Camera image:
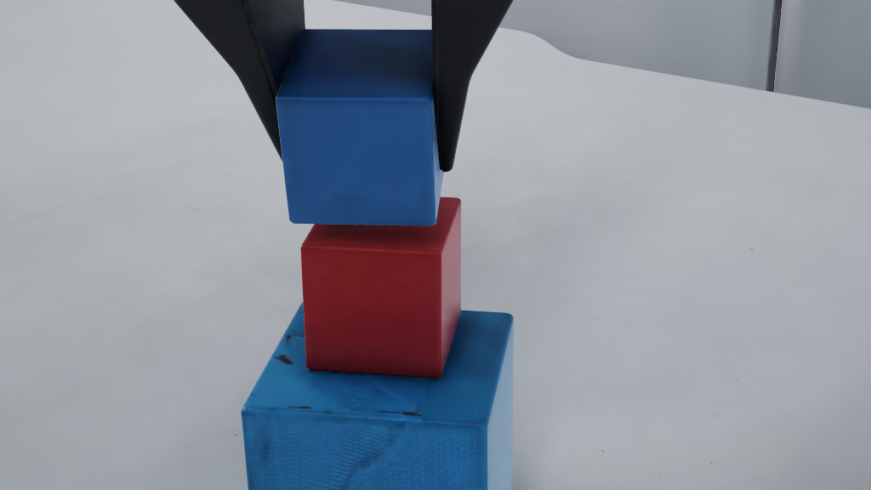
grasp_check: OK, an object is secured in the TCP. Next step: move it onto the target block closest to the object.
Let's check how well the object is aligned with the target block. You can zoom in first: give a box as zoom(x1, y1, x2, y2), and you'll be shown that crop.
zoom(210, 40, 510, 340)
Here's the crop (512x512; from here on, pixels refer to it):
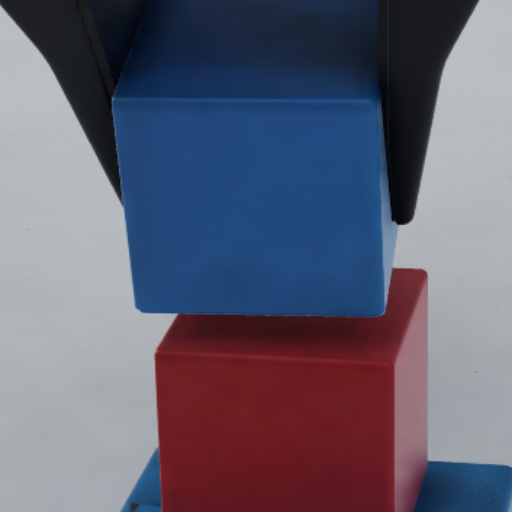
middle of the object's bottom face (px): [275, 249]
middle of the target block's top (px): [296, 307]
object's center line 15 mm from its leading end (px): [266, 142]
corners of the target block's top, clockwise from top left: [209, 256], [430, 266], [394, 363], [151, 350]
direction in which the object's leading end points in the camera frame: [0.04, 0.81, 0.58]
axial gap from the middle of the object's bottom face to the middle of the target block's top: 7.3 mm
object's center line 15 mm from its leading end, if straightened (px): [270, 131]
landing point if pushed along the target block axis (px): [277, 305]

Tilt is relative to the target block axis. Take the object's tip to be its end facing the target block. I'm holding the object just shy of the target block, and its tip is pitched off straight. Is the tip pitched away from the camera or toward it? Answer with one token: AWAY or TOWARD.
AWAY

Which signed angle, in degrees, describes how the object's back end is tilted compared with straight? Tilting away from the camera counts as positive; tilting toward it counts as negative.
-12°

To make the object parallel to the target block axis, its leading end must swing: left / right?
left

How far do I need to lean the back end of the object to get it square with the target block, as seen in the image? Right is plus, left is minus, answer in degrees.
2°

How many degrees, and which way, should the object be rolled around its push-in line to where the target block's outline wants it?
4° clockwise.

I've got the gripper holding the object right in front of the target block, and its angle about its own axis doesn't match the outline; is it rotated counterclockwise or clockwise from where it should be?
It's rotated 4° counterclockwise from where it should be.

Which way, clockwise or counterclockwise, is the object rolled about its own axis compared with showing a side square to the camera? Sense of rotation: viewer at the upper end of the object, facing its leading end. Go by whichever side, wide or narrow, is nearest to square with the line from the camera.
clockwise
